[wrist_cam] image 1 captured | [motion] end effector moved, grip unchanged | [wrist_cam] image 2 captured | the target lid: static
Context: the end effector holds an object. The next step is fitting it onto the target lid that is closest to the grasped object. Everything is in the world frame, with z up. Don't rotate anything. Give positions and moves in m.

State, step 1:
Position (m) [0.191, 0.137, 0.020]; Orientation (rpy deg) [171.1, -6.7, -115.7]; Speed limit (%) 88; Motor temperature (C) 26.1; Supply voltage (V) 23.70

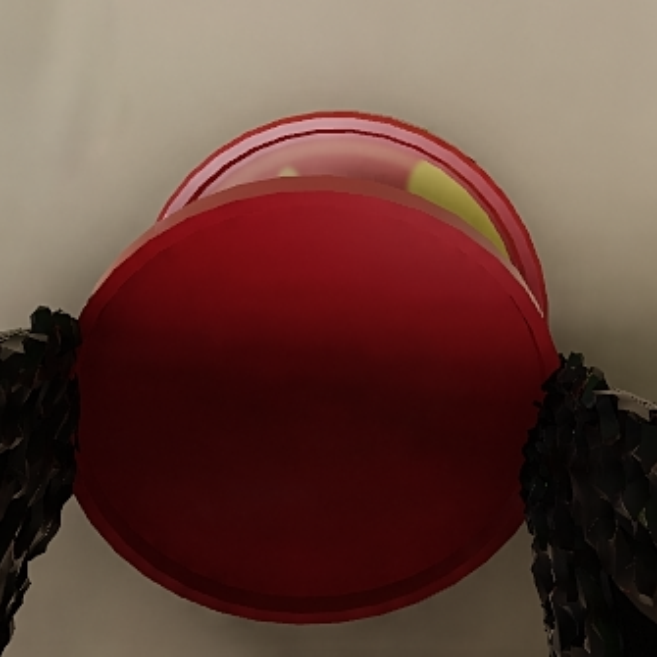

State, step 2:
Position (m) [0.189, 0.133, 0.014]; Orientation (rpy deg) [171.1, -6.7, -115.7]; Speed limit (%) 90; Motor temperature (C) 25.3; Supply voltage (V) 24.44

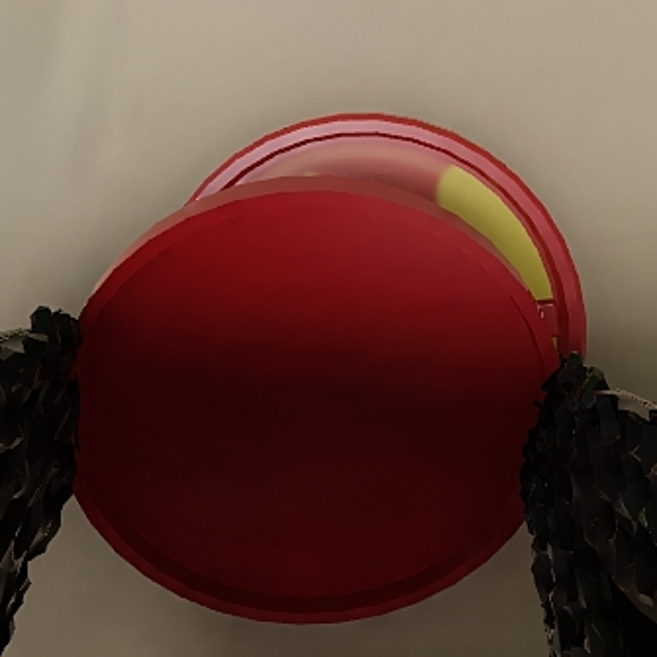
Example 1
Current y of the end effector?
0.133
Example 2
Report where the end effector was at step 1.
[0.191, 0.137, 0.020]
